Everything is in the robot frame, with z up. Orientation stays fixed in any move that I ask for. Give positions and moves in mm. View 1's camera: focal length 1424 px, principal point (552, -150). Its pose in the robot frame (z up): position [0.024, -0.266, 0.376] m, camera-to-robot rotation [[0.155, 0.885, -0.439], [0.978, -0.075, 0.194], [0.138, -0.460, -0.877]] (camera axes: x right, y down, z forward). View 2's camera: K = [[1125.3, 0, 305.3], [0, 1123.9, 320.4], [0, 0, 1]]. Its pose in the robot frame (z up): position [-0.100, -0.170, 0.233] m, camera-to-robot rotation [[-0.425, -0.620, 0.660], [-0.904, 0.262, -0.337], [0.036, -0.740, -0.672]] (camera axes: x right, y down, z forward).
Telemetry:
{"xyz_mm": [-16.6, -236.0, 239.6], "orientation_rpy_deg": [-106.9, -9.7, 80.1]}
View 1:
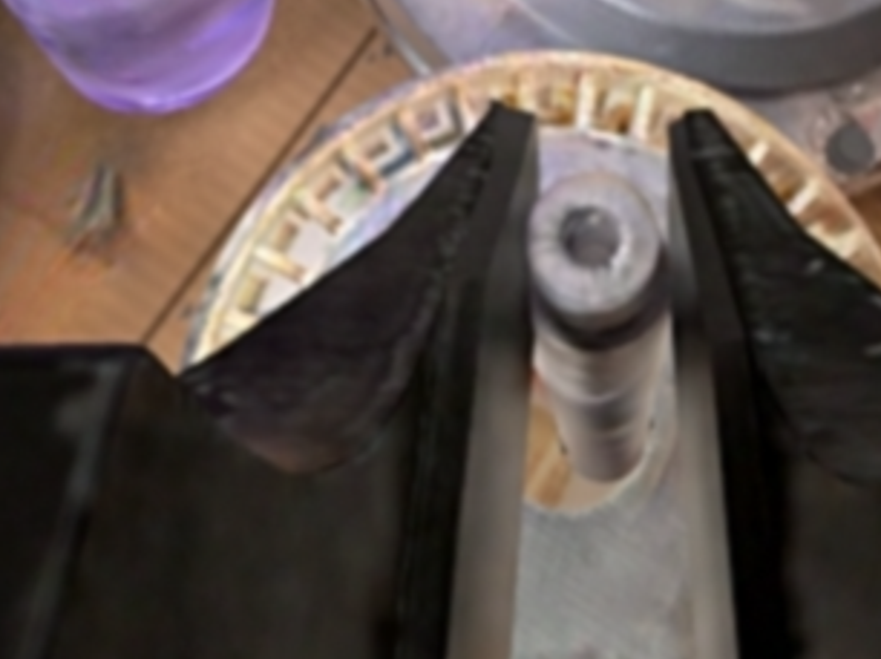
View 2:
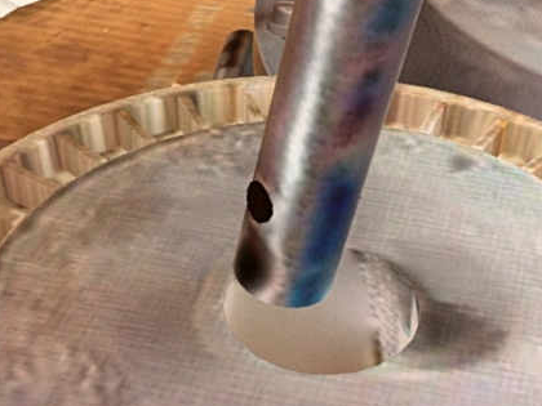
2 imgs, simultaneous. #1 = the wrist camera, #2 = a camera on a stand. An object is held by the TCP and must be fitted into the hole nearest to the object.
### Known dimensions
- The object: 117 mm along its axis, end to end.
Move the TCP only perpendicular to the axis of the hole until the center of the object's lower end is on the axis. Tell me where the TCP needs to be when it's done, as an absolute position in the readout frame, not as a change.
[-20.3, -240.5, 239.6]
